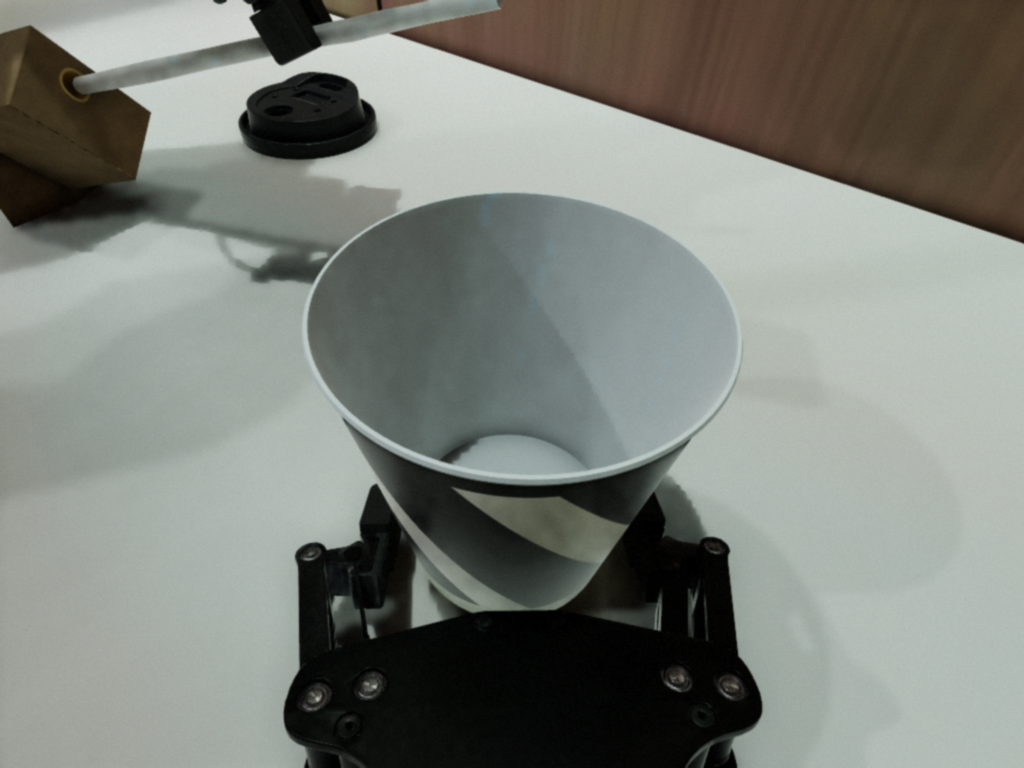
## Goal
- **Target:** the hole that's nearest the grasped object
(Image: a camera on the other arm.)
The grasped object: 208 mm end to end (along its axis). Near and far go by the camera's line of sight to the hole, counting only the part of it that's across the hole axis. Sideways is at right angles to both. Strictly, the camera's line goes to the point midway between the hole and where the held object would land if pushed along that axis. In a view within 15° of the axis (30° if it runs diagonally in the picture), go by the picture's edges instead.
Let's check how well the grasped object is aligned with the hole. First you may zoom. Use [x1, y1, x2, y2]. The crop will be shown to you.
[40, 40, 140, 140]
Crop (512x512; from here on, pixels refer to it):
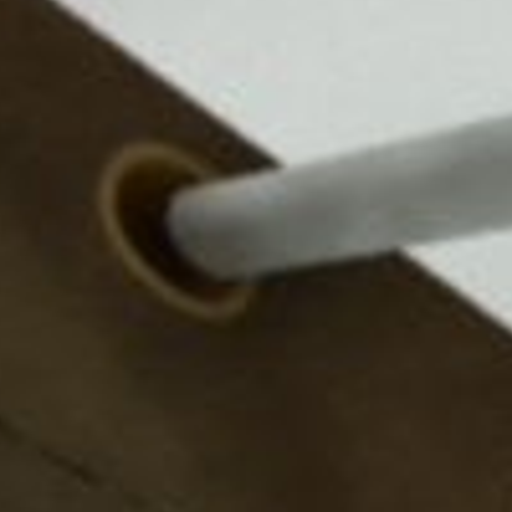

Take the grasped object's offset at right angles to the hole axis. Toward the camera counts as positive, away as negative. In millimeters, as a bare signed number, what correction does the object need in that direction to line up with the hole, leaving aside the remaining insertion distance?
2

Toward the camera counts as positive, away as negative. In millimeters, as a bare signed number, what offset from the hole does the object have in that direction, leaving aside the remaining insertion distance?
-2

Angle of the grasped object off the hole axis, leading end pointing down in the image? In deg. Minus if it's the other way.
0

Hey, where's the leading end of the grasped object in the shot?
(211, 233)

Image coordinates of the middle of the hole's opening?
(182, 231)

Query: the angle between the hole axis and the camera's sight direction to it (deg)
39

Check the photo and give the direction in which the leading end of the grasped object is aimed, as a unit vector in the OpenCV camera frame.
[-0.95, -0.02, 0.31]

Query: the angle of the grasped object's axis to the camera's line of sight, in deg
40

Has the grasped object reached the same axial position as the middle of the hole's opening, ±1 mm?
Yes

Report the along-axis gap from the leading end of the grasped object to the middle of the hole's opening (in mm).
0

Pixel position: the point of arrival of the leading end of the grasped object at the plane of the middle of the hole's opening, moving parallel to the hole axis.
(208, 234)
